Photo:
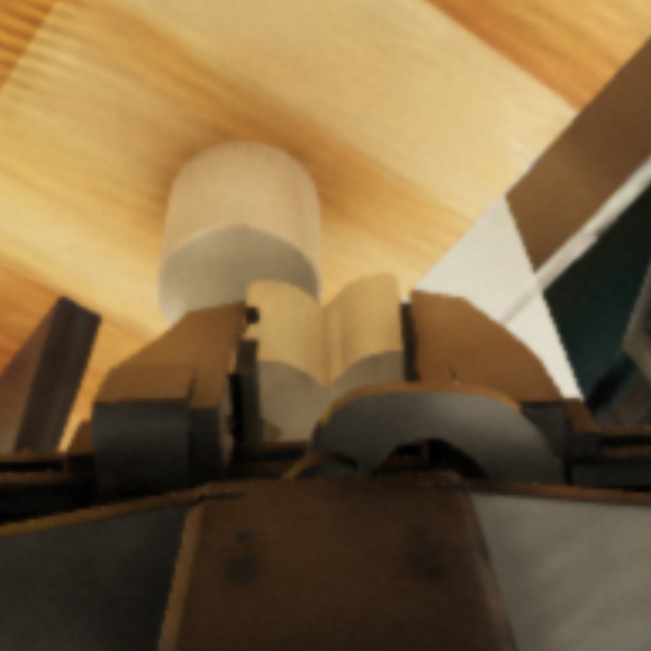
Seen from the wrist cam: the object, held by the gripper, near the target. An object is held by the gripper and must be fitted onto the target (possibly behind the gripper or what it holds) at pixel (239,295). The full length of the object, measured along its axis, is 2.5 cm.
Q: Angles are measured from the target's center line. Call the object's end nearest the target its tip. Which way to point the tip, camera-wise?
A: Toward the camera.

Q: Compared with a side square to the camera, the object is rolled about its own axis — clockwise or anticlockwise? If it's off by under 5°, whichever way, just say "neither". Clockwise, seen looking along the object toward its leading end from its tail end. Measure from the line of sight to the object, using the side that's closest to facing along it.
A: neither
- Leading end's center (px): [327, 343]
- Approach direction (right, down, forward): [-0.04, -0.57, 0.82]
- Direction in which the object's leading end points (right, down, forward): [-0.03, -0.42, 0.91]
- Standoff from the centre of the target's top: 0.0137 m
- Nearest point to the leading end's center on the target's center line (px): [236, 344]
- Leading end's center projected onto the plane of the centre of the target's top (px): [325, 294]
